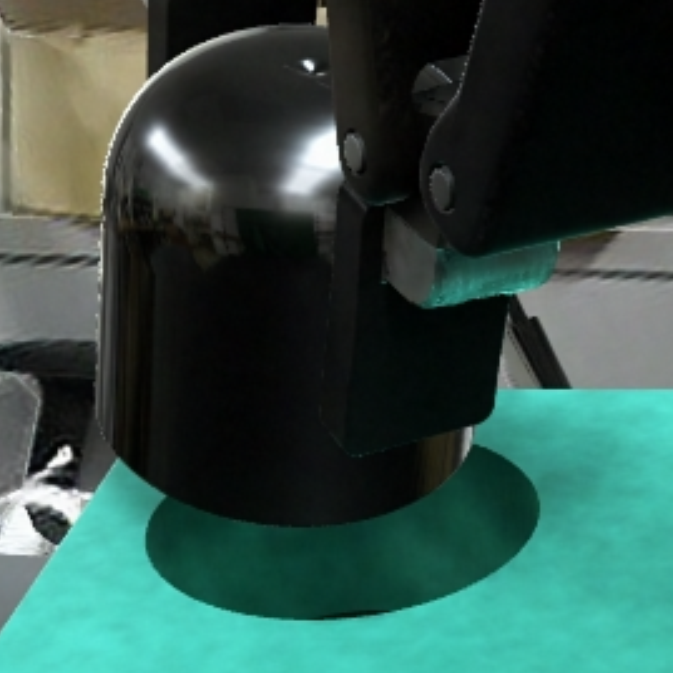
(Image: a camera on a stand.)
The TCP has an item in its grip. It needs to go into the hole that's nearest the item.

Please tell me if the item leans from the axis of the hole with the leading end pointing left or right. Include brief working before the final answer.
Leading end at [285, 402]
50 mm back along its center line: [311, 86]
If it were straight, that would be at [245, 55]
The difference has a component of 61.2 px right
At about 7.79 px/mm, that's 61.2 / 7.79 = 7.9 mm
Its back end leans asin(7.9 / 50) = 9° that way, so its leading end points left
Final answer: Left

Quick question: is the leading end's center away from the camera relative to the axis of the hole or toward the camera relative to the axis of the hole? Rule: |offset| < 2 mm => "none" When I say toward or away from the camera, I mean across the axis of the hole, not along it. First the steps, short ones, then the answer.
Leading end at [285, 402], hole at [341, 516]
Gap along the axis ≈ 12.6 mm
Pushed straight in, it lands at [295, 483]
Its miss has a component of 38.1 px away from the camera
Scale that way ≈ 3.36 px/mm
Offset = 38.1 / 3.36 = 11.3 mm
Final answer: Away

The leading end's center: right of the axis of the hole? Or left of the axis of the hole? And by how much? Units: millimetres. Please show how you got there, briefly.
Leading end at [285, 402], hole at [341, 516]
Gap along the axis ≈ 12.6 mm
Pushed straight in, it lands at [295, 483]
Its miss has a component of 42.0 px left
Scale that way ≈ 7.25 px/mm
Offset = 42.0 / 7.25 = 5.8 mm
Final answer: Left, 5.8 mm

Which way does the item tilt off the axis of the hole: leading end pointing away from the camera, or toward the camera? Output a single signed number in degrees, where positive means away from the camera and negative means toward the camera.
13

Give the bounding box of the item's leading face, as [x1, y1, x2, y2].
[94, 293, 475, 528]

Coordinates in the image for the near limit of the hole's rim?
[354, 617]

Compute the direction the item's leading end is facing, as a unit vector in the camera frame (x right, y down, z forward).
[-0.06, 0.85, 0.53]

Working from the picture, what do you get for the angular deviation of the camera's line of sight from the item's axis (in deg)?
53°

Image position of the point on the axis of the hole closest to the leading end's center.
[332, 432]
